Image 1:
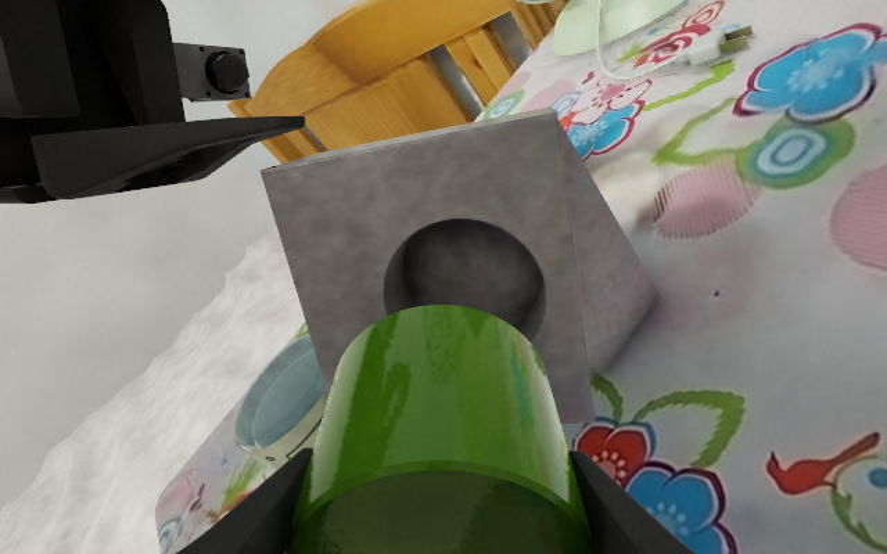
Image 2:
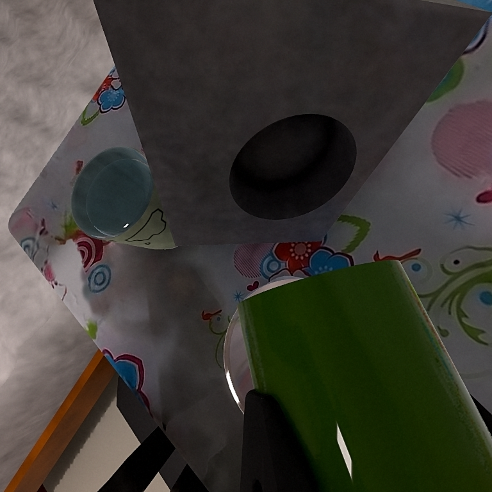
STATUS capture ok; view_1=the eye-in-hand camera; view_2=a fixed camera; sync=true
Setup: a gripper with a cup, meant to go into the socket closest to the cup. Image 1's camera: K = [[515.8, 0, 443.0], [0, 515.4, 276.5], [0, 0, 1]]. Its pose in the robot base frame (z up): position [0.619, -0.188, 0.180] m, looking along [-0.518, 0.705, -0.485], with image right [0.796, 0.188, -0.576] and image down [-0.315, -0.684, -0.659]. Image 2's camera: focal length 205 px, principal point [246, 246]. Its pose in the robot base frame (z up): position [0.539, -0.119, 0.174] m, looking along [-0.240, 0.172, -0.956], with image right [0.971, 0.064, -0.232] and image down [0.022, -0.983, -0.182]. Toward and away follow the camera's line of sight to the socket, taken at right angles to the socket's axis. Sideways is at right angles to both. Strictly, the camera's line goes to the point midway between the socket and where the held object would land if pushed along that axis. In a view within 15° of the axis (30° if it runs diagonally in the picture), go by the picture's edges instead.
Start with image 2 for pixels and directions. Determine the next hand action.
Tilt the cup's back end 3° to the left and 11° toward the viewer, pivoting on its leading end. Move the cup 4 mm to the right and 6 mm toward the viewer. Then slide it straight in.
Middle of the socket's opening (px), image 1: [462, 298]
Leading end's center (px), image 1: [441, 397]
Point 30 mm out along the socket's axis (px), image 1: [449, 341]
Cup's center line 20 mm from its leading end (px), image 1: [440, 460]
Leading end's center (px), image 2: [311, 289]
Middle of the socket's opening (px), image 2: [290, 180]
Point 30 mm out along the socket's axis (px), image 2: [310, 238]
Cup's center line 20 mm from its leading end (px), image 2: [334, 353]
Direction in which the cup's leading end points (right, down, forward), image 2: [-0.22, -0.90, 0.37]
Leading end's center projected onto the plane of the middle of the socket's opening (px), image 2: [283, 193]
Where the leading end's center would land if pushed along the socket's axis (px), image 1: [463, 320]
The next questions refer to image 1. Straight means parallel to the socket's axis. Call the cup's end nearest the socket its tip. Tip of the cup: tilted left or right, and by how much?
Left by 10°
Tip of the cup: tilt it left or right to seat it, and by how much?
Right by 10°
